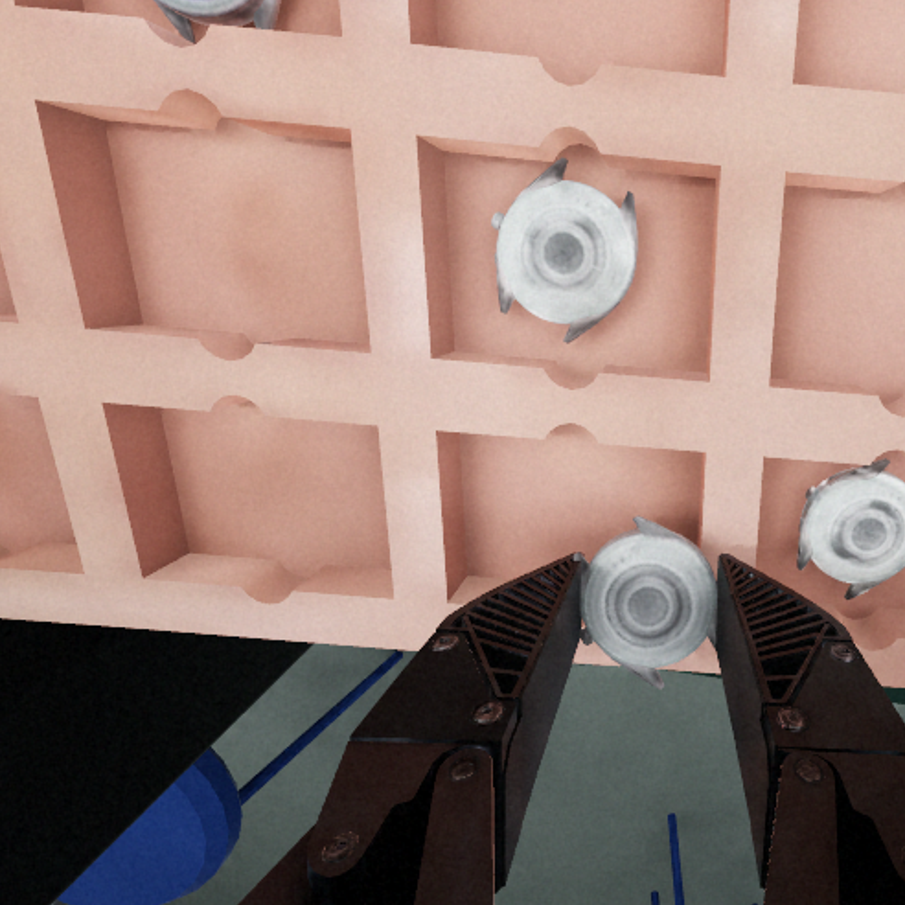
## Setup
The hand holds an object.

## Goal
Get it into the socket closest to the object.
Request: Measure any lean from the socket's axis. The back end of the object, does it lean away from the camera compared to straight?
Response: No
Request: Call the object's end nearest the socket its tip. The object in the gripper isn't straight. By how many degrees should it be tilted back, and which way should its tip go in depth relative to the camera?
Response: 10°, tip toward the camera
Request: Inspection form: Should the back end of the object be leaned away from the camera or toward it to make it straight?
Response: The back end should be leaned 10° away from the camera.
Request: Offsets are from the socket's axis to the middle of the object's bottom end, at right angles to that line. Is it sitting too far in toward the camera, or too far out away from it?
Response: Too far out away from it
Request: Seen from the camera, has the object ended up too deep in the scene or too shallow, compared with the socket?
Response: Too deep
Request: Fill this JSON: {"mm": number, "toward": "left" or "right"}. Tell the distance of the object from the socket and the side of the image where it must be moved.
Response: {"mm": 28.0, "toward": "left"}
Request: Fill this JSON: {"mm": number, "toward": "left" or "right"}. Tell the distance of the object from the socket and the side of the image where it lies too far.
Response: {"mm": 28.0, "toward": "right"}
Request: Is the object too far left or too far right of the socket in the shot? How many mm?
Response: Right, 28.0 mm
